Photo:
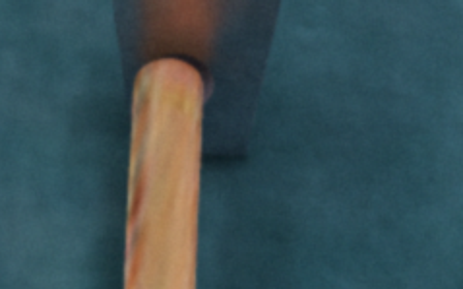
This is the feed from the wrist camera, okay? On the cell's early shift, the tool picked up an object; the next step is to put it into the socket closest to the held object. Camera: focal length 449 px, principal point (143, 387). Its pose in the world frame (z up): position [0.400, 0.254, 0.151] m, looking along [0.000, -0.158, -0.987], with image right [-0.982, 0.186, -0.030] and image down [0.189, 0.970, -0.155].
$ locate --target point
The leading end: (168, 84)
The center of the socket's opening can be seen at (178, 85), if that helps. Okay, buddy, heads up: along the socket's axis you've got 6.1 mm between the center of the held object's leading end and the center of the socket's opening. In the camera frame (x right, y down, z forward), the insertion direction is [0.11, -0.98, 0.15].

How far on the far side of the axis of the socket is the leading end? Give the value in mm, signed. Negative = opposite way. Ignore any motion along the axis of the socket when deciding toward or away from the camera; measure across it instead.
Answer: -6.6
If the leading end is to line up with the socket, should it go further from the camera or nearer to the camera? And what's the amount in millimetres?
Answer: further, 6.6 mm
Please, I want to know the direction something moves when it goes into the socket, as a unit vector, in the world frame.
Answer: [-0.29, -0.96, 0.00]
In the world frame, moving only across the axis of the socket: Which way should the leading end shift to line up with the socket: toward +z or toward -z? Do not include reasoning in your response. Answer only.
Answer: -z
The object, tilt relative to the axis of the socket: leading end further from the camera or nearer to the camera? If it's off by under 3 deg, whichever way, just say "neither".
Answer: nearer
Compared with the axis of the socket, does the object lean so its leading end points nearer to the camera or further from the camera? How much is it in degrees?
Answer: nearer, 4.0 deg
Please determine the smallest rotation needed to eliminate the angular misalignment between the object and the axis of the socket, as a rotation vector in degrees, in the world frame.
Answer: [4, -1, -4]
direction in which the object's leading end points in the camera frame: [0.04, -1.00, 0.08]
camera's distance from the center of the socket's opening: 21.5 cm
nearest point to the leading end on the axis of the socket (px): (177, 98)
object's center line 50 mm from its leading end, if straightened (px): (154, 205)
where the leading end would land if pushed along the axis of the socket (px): (169, 69)
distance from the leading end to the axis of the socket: 7.7 mm
